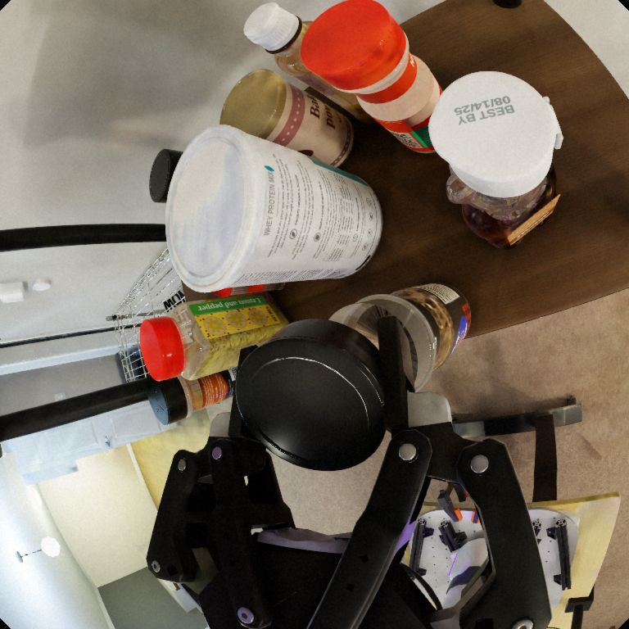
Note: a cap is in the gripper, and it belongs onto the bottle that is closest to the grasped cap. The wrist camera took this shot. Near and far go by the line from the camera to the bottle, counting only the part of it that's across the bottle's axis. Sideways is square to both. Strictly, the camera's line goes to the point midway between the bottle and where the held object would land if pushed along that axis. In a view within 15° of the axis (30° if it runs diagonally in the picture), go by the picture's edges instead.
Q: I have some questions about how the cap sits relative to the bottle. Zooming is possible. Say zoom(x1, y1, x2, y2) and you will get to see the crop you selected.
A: zoom(170, 190, 460, 480)
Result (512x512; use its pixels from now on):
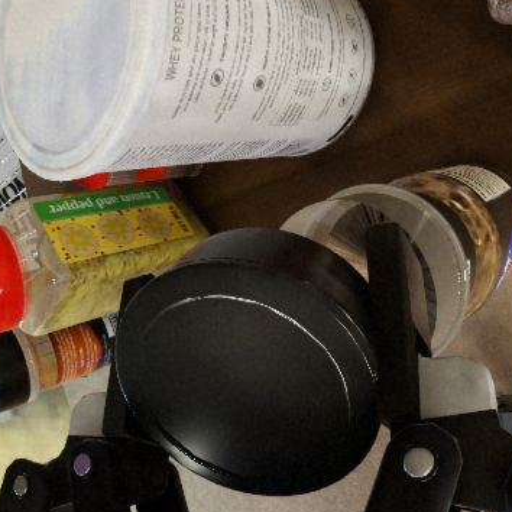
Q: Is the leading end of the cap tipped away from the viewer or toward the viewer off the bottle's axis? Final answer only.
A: Away
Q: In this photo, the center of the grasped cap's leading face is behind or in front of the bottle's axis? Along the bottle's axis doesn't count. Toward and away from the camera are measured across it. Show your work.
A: Leading end at (269, 345), bottle at (373, 282)
Gap along the axis ≈ 41.6 mm
Pushed straight on, it lands at (359, 294)
Its miss has a component of 18.0 px away from the viewer
Scale that way ≈ 3.21 px/mm
Offset = 18.0 / 3.21 = 5.6 mm
Final answer: Behind
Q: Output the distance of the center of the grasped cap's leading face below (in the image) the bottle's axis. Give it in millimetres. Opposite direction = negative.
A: 1.2
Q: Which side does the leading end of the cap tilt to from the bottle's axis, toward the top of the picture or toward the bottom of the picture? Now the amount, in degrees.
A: Up, 17 degrees
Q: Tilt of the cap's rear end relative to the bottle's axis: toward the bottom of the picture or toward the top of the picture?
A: Down
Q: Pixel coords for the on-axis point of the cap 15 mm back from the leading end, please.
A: (244, 384)
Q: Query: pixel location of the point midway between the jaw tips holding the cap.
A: (266, 259)
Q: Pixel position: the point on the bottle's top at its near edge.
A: (453, 234)
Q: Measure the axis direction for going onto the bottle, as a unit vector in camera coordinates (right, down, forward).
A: [0.61, -0.14, 0.78]
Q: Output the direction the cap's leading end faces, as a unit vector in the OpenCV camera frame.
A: [0.32, -0.29, 0.90]
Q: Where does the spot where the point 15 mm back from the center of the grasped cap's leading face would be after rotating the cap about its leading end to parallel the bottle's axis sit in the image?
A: (221, 370)
